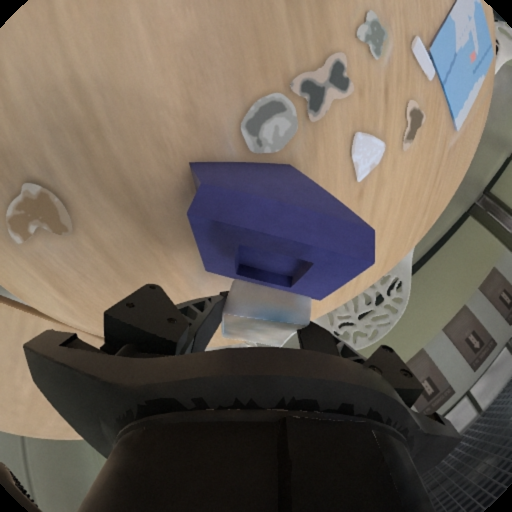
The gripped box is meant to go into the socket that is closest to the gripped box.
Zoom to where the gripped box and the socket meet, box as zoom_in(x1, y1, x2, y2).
zoom_in(250, 200, 400, 350)
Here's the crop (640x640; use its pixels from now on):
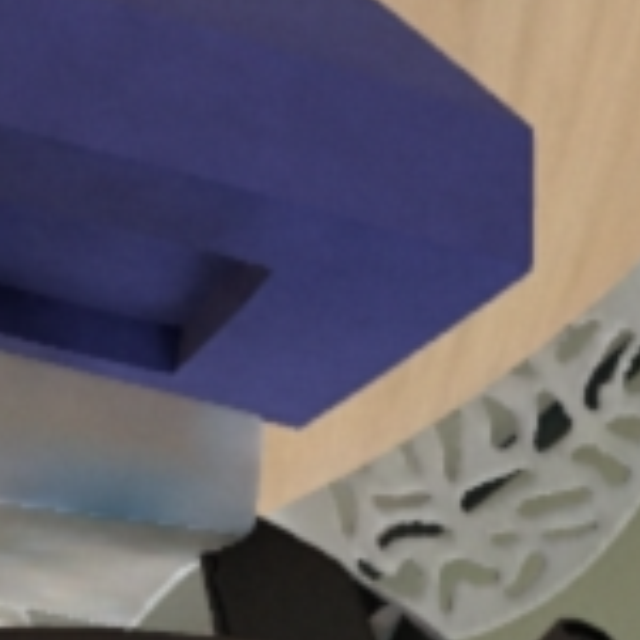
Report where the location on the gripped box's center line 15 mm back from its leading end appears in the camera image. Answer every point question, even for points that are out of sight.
x=44, y=536
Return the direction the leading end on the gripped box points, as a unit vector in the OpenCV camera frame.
[0.22, -0.77, 0.60]
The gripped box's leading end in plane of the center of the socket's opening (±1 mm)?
No
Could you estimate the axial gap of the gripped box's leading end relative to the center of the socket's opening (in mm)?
29.7
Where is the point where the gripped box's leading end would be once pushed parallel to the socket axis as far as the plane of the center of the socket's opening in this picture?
x=100, y=297
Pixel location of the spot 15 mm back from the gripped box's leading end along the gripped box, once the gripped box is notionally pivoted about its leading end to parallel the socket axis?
x=41, y=540
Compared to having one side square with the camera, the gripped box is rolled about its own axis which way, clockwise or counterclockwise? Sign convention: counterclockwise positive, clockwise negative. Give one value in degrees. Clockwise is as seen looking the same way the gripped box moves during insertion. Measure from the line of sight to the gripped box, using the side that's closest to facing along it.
-5
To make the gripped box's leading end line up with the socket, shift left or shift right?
Left
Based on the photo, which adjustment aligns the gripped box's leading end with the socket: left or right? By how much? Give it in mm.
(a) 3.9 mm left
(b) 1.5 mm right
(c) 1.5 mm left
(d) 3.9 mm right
a
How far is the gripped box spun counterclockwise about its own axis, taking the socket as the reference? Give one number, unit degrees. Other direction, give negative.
-1
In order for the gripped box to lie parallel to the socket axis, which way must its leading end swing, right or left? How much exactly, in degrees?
1 degree right
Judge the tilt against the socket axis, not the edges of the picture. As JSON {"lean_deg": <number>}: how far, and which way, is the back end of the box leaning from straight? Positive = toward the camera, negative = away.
{"lean_deg": 13}
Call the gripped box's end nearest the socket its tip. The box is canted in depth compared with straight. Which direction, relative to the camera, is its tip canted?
Away from the camera
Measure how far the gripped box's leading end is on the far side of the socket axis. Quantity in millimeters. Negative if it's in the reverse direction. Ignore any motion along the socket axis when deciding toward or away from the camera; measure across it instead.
-2.6
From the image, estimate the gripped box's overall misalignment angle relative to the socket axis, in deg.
14
